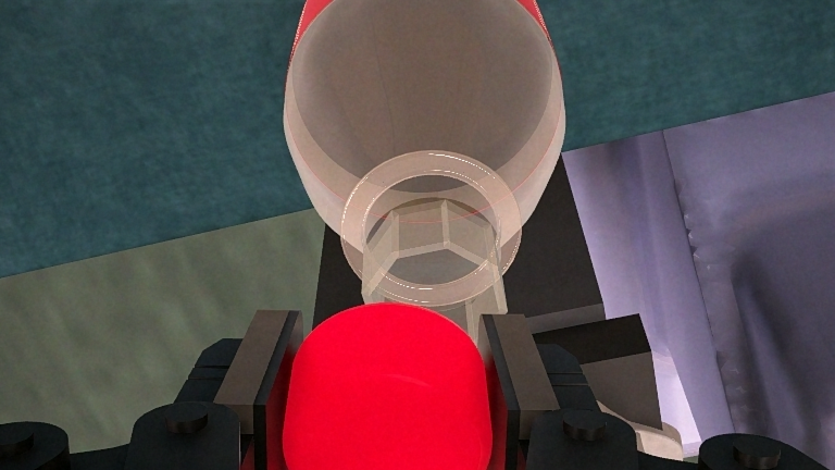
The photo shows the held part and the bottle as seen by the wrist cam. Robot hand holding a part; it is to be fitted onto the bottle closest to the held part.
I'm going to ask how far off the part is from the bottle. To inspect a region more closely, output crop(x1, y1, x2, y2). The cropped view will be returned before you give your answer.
crop(190, 120, 540, 470)
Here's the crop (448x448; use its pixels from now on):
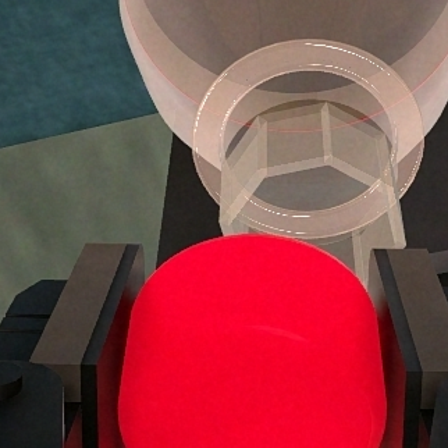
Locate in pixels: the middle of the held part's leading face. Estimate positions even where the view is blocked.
(253, 326)
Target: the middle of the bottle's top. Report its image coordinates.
(313, 233)
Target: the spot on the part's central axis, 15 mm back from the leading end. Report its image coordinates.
(252, 417)
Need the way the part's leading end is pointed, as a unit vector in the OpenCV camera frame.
[-0.01, -0.55, 0.84]
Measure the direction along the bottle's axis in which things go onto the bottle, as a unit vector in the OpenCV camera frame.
[-0.01, -0.54, 0.84]
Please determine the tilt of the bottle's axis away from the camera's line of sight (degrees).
36 degrees
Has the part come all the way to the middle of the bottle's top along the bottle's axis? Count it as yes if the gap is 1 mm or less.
No
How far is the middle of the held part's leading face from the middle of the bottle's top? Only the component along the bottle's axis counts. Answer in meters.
0.0146 m
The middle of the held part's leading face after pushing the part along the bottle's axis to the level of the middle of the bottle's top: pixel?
(255, 251)
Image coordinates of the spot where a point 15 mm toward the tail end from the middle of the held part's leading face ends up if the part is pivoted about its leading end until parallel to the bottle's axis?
(251, 416)
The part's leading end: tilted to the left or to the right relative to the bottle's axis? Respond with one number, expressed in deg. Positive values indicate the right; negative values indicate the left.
0
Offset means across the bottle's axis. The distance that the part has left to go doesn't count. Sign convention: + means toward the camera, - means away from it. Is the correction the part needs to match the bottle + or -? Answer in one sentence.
The correction is +.
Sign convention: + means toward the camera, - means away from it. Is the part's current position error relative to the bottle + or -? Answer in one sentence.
The error is -.
